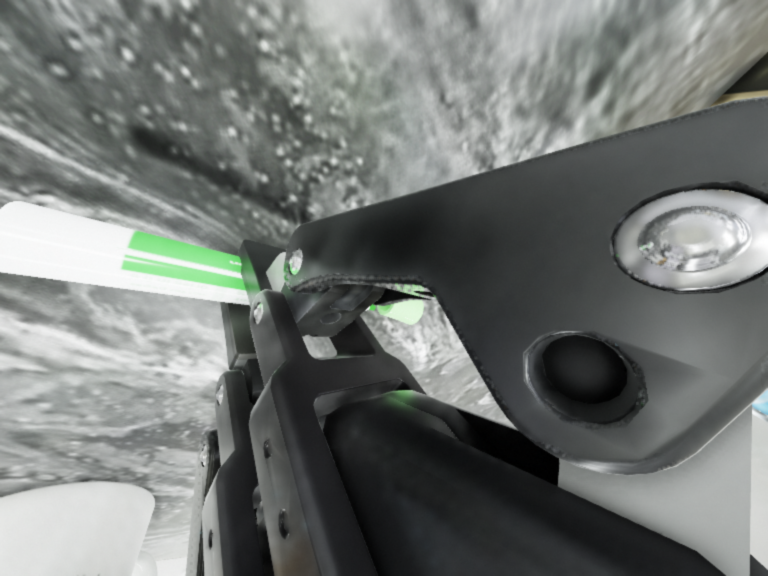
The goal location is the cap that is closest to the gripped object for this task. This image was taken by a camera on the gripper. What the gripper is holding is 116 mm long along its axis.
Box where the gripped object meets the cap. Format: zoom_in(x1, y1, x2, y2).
zoom_in(330, 270, 430, 370)
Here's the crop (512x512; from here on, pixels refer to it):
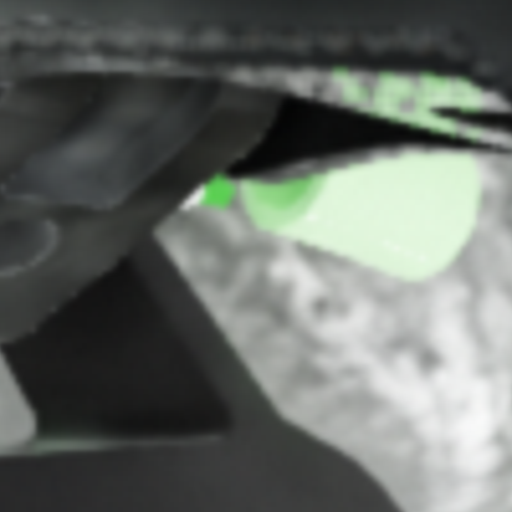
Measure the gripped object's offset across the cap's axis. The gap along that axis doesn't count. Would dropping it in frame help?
No
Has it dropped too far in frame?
Yes
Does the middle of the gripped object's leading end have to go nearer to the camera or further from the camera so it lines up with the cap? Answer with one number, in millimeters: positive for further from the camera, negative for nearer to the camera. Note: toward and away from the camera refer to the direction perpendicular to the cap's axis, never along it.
-2
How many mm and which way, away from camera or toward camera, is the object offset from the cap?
2 mm away from the camera.
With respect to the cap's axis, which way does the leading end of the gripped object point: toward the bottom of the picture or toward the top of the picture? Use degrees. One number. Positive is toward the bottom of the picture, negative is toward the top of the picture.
-5.0
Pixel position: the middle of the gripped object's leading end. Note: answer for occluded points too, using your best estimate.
(225, 190)
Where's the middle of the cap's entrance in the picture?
(286, 157)
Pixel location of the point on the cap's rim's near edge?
(318, 167)
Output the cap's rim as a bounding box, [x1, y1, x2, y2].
[252, 104, 323, 211]
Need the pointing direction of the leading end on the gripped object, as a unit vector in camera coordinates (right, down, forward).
[0.70, 0.20, 0.69]
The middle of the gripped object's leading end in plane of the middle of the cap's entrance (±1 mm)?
no
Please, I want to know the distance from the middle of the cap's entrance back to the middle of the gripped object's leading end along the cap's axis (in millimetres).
5 mm
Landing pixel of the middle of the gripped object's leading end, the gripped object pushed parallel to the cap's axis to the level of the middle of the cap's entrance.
(262, 203)
